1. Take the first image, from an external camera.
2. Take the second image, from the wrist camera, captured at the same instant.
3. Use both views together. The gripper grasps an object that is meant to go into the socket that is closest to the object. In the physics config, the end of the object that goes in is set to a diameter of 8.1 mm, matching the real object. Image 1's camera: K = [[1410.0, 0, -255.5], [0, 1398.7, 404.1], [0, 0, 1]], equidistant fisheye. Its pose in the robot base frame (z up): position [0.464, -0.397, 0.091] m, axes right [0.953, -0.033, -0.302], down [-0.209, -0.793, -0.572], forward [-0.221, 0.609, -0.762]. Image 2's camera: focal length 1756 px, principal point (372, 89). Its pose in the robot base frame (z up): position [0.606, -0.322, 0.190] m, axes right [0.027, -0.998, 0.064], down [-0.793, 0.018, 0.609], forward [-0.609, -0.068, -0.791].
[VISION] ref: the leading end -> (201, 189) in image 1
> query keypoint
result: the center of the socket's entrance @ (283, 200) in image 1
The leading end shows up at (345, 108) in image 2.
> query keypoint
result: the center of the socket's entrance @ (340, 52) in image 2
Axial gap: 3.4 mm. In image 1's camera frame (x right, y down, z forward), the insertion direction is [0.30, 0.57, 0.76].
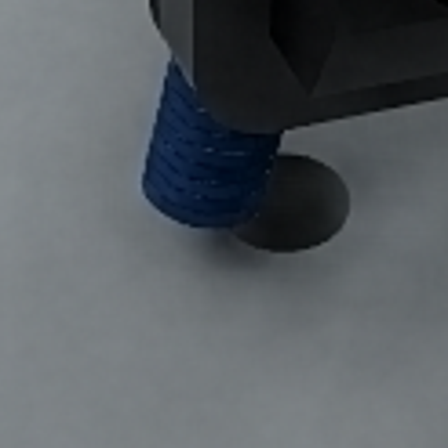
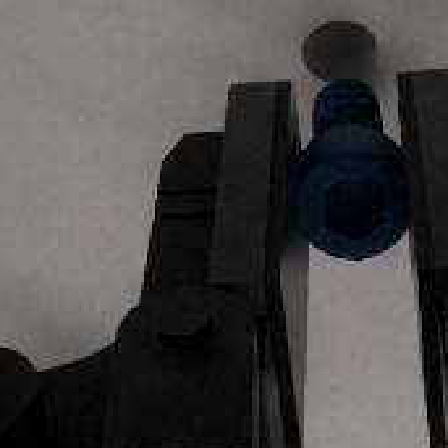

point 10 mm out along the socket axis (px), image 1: (279, 92)
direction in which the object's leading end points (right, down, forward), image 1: [0.02, 0.63, 0.78]
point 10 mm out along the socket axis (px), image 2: (344, 104)
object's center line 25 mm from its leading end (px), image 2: (353, 195)
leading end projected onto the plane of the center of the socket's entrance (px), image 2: (344, 91)
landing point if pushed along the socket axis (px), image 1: (204, 224)

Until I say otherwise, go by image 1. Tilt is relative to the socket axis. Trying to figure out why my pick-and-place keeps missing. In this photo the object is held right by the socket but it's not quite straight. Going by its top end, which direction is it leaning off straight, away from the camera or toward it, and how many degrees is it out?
Away from the camera, 5°

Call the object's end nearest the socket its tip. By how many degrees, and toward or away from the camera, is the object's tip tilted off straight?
5 degrees, toward the camera.

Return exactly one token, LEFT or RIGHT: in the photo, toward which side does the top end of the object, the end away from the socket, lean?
RIGHT

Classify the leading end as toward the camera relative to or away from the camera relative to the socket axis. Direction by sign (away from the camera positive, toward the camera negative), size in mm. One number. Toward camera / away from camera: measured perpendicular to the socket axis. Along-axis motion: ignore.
-1.9
